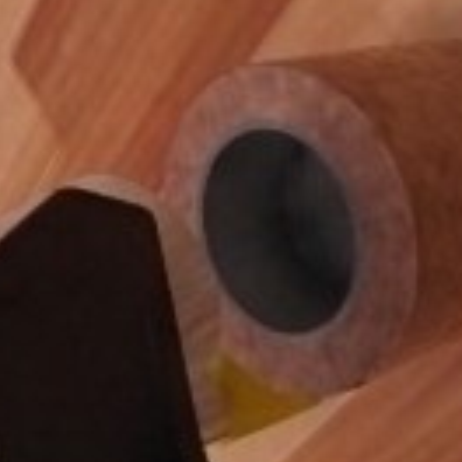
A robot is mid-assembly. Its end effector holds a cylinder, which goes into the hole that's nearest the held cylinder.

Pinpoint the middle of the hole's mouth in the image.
[273, 231]
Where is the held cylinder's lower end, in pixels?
[128, 282]
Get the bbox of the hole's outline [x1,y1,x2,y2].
[202, 128, 355, 334]
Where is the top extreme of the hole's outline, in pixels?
[244, 132]
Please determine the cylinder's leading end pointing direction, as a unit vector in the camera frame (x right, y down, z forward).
[0.62, -0.30, 0.72]
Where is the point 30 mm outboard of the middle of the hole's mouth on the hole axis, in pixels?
[107, 277]
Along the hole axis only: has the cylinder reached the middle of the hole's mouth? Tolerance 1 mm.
no
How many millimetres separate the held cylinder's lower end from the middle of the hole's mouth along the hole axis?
29.6 mm
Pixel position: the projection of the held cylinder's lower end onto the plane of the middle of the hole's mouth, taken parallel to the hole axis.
[292, 235]
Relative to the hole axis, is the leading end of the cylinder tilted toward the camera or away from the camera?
away
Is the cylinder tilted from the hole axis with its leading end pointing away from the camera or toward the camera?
away
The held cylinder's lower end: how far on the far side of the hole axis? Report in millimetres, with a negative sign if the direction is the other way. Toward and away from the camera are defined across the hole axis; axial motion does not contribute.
-3.3
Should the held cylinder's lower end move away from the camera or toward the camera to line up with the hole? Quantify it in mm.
away, 3.3 mm
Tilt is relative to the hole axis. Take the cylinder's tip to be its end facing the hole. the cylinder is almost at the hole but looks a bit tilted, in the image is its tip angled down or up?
its tip is angled up.
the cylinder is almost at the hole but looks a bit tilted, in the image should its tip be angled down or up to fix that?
its tip should be angled down.
